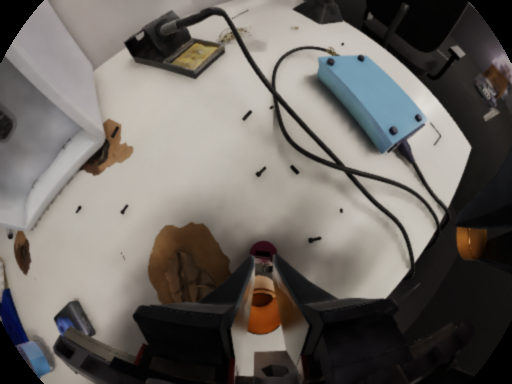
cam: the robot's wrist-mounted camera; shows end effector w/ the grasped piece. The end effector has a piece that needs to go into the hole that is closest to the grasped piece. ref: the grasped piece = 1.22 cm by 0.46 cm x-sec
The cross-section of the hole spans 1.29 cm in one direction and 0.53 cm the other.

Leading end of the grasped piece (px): (261, 261)
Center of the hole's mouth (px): (263, 254)
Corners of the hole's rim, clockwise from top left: (255, 250), (271, 252), (270, 258), (254, 256)
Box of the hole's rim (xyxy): [254, 250, 271, 258]
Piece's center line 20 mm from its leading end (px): (262, 264)
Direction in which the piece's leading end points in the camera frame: [-0.01, 0.24, 0.97]
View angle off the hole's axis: 4 deg
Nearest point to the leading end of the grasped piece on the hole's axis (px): (263, 254)
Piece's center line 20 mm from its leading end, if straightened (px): (262, 264)

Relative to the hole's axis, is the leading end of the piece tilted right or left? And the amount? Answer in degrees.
1 deg left

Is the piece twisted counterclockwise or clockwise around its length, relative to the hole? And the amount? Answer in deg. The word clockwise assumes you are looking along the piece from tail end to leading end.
0 deg

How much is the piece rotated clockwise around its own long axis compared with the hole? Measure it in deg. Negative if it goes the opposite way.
0

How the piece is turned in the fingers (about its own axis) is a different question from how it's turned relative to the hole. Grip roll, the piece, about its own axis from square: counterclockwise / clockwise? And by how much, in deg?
9 deg clockwise

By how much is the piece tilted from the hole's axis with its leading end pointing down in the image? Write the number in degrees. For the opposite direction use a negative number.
-1

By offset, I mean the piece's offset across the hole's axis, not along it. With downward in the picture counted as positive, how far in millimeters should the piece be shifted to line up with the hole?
-5.4 mm
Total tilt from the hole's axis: 1 deg
